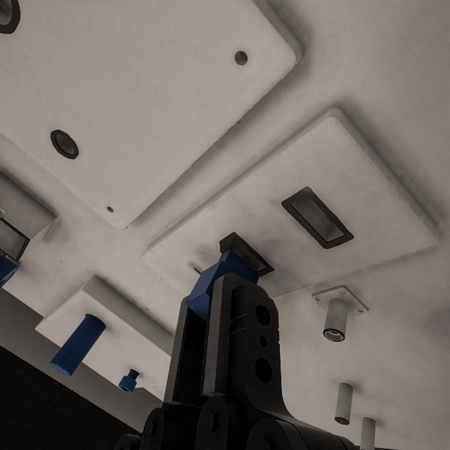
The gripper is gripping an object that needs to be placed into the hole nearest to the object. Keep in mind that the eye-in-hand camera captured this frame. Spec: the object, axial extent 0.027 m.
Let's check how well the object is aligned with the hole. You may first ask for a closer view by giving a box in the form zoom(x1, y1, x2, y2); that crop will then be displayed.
zoom(190, 200, 290, 300)
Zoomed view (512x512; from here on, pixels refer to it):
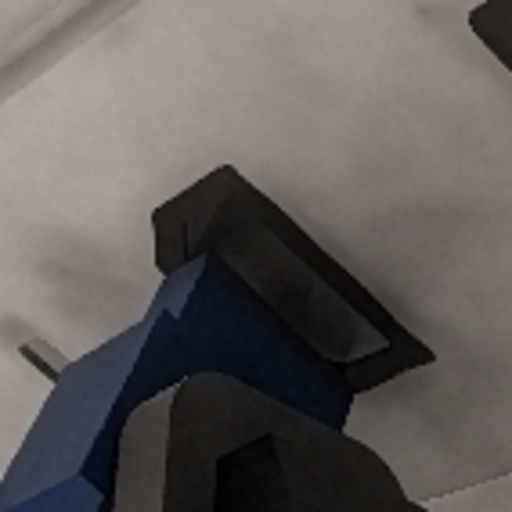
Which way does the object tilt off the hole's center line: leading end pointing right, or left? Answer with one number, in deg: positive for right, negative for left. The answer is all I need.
-1
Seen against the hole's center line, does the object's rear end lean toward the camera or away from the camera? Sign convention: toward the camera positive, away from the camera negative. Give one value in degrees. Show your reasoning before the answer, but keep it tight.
If it were straight, the object would be seen about 53° from end-on
It's seen about 46° from end-on
Its rear end leans 53 - 46 = 7° toward the camera, so its leading end points away from the camera
=> +7
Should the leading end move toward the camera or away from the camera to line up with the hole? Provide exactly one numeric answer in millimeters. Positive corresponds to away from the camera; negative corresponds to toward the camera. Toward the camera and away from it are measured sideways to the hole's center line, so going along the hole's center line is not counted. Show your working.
Leading end at [252, 338], hole at [272, 291]
Gap along the axis ≈ 2.7 mm
Pushed straight in, it lands at [263, 314]
Its miss has a component of 23.8 px away from the camera
Scale that way ≈ 7.81 px/mm
Offset = 23.8 / 7.81 = 3.0 mm
=> -3.0
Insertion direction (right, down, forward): [0.37, -0.64, 0.67]
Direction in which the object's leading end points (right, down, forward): [0.32, -0.57, 0.76]
